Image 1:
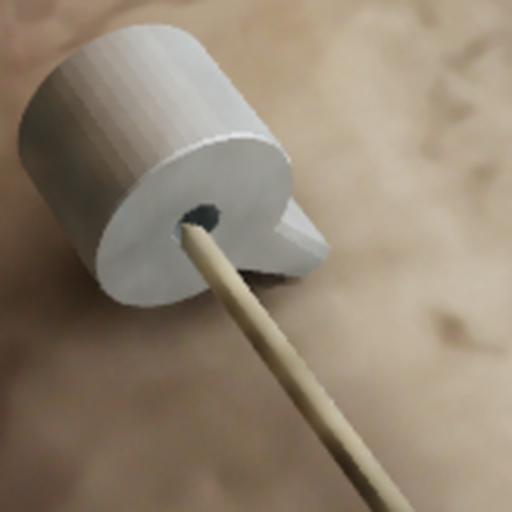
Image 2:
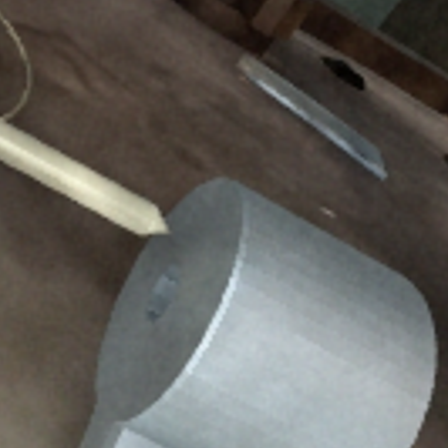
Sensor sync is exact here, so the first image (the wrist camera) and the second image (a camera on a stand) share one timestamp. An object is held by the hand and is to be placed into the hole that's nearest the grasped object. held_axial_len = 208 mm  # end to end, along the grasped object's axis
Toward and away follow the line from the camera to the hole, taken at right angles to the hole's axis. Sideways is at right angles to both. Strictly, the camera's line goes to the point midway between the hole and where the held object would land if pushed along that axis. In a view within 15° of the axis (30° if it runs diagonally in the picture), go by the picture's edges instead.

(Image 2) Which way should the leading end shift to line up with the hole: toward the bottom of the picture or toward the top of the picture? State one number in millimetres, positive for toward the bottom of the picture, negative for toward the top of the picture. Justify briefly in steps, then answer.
Leading end at (168, 232), hole at (162, 293)
Gap along the axis ≈ 2.8 mm
Pushed straight in, it lands at (189, 243)
Its miss has a component of 56.6 px toward the top of the picture
Scale that way ≈ 8.53 px/mm
Offset = 56.6 / 8.53 = 6.6 mm
So: 6.6
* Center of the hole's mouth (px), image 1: (196, 224)
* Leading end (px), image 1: (181, 223)
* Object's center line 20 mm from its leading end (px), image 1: (259, 330)
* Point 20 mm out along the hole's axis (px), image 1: (271, 329)
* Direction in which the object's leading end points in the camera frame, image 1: [-0.51, -0.59, 0.63]
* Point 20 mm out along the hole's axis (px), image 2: (11, 213)
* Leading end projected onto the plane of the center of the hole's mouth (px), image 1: (171, 208)

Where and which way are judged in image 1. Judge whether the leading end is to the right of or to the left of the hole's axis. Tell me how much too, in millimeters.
Left, 1.6 mm

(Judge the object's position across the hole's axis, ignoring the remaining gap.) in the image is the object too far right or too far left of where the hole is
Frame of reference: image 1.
too far left
